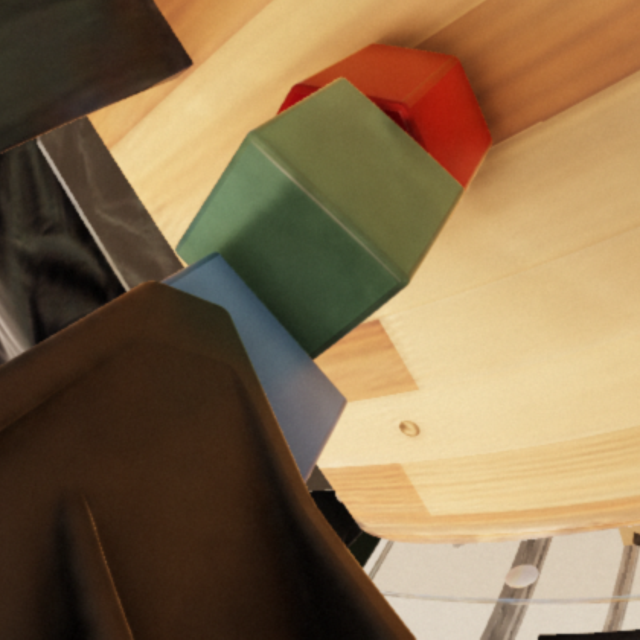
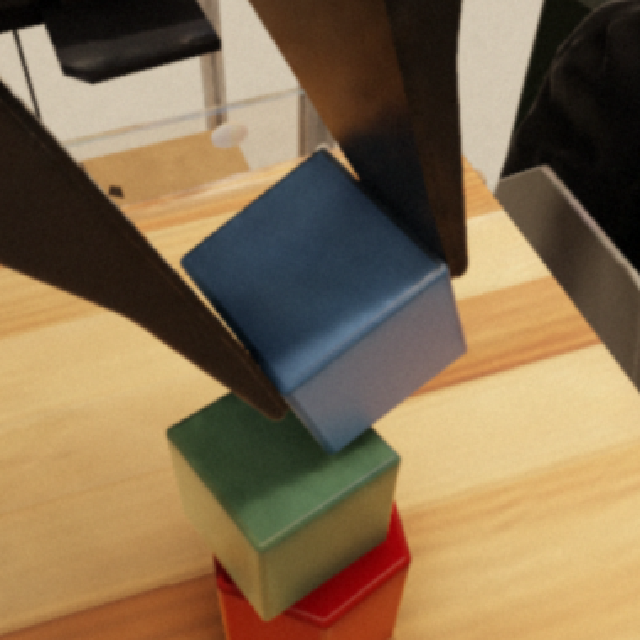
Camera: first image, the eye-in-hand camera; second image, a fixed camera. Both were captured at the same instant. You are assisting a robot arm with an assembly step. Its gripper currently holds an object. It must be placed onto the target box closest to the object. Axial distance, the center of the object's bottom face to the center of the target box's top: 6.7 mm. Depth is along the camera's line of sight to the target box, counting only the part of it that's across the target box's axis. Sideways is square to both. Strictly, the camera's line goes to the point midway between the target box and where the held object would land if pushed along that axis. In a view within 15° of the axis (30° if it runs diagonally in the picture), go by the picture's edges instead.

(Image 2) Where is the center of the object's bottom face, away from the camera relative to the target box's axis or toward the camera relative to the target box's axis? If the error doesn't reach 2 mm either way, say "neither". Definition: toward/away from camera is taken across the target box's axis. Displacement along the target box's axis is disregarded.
away

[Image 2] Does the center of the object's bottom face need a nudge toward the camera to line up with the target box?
yes

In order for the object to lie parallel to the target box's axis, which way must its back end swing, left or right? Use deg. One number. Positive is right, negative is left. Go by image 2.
15

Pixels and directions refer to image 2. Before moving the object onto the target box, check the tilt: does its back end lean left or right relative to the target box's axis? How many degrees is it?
15° left

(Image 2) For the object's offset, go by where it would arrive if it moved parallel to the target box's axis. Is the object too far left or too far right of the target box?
right

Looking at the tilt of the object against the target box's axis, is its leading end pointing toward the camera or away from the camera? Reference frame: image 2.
away

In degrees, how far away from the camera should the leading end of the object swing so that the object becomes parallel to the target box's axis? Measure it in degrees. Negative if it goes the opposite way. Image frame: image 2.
-14

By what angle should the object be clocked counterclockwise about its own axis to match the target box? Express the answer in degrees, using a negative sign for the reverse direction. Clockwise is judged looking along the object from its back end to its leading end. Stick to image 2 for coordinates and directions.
4

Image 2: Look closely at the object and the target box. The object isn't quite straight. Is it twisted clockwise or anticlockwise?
clockwise

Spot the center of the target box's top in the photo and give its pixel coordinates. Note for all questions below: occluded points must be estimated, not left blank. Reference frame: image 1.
(274, 267)

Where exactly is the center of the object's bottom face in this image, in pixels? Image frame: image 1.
(223, 374)

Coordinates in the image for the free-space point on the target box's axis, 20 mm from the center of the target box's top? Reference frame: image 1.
(186, 348)

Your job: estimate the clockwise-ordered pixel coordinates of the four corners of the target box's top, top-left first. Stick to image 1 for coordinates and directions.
(246, 128), (411, 285), (294, 377), (169, 251)

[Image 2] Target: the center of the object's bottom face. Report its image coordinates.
(346, 343)

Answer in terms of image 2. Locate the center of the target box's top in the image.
(280, 442)

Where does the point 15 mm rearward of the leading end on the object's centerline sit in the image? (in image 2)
(324, 302)

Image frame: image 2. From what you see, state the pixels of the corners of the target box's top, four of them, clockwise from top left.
(161, 428), (298, 347), (405, 456), (259, 554)

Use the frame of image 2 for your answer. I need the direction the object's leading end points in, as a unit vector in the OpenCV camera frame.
[0.34, 0.39, 0.85]

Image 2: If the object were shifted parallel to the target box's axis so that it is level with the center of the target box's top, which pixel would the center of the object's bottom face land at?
(344, 366)

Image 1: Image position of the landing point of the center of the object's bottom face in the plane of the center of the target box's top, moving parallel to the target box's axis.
(247, 349)
